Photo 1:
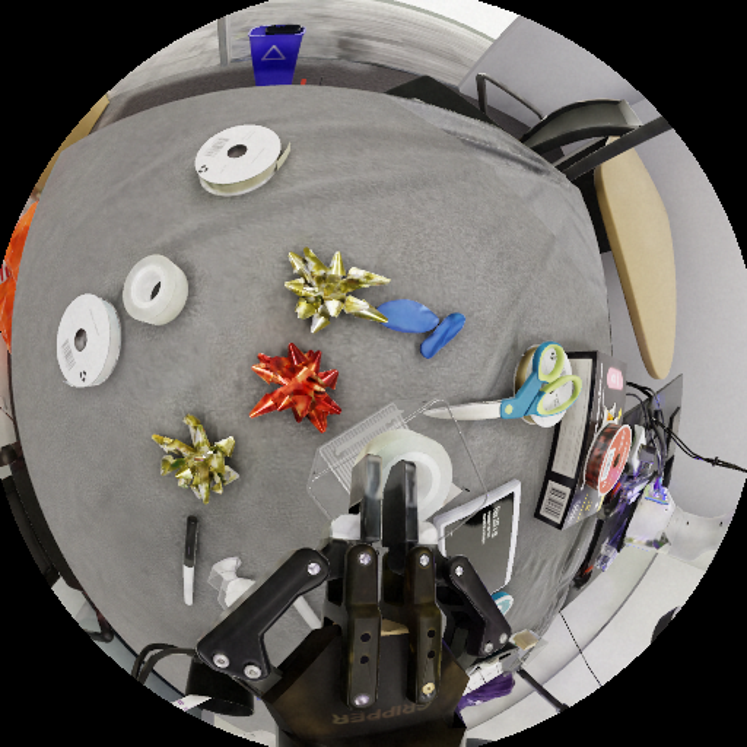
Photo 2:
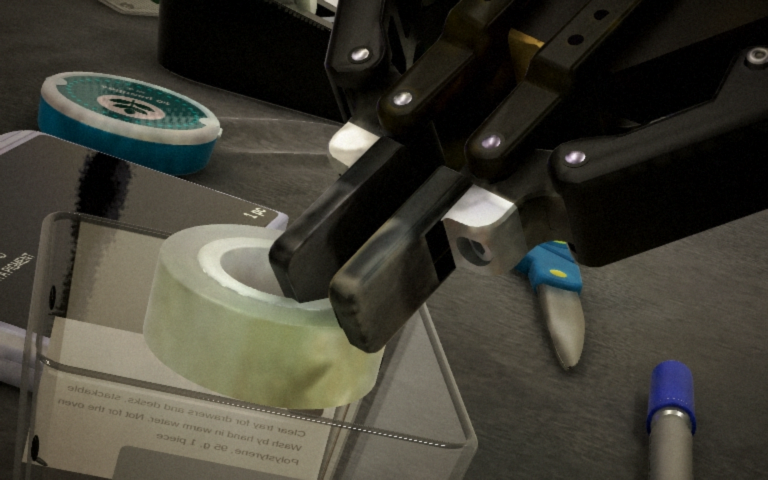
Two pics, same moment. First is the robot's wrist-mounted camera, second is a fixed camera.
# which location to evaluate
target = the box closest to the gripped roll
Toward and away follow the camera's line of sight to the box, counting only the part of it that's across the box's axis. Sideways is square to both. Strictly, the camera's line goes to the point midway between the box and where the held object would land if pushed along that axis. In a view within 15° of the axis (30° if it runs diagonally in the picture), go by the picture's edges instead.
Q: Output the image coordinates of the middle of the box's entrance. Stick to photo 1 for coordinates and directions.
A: (413, 499)

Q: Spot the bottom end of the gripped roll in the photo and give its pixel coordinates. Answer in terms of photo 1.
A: (396, 472)

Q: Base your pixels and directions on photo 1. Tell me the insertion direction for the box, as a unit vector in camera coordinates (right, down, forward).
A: [-0.28, -0.03, 0.96]

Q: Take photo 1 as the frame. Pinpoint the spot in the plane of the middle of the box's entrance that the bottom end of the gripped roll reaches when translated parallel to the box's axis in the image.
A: (394, 471)

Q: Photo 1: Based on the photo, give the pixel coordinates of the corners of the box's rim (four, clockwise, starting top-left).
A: (306, 486), (443, 397), (489, 500), (385, 576)

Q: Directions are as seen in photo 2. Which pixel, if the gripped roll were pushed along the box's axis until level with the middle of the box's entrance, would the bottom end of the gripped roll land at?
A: (257, 362)

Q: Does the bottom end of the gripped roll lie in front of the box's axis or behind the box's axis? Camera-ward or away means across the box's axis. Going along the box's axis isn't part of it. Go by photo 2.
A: in front

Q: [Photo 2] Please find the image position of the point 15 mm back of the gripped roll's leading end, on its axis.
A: (275, 291)

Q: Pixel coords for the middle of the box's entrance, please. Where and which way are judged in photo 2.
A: (248, 318)

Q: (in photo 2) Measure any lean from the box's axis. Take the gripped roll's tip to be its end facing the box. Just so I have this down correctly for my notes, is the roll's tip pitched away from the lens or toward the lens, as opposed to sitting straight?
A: Away

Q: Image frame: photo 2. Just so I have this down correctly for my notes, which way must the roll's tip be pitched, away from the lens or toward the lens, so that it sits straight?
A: Toward

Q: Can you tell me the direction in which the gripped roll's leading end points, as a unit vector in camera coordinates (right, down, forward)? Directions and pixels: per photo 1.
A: [-0.29, 0.02, 0.96]

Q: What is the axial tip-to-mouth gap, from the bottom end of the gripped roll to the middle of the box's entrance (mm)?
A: 3 mm

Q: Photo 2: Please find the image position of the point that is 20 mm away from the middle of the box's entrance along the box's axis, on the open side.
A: (269, 240)

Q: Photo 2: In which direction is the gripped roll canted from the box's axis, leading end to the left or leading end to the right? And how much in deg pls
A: right, 2°

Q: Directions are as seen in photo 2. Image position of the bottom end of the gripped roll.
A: (260, 352)

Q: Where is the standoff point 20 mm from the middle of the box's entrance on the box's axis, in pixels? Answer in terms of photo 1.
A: (427, 514)

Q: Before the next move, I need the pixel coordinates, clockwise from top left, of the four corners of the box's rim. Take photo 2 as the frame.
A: (54, 208), (414, 287), (474, 447), (35, 359)
